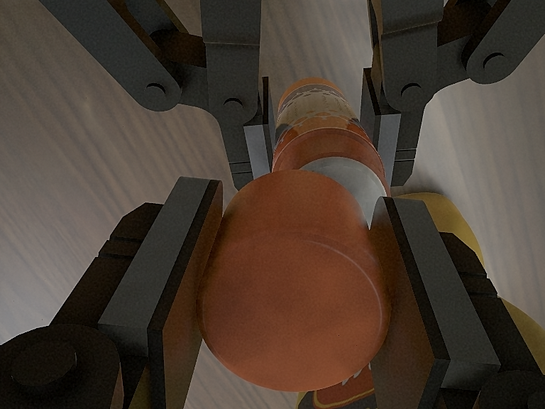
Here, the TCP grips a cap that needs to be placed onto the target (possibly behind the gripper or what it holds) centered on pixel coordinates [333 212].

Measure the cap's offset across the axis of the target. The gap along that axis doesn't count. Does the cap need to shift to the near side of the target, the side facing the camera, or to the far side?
far

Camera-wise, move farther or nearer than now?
Farther

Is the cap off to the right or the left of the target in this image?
The left

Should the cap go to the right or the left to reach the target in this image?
The right
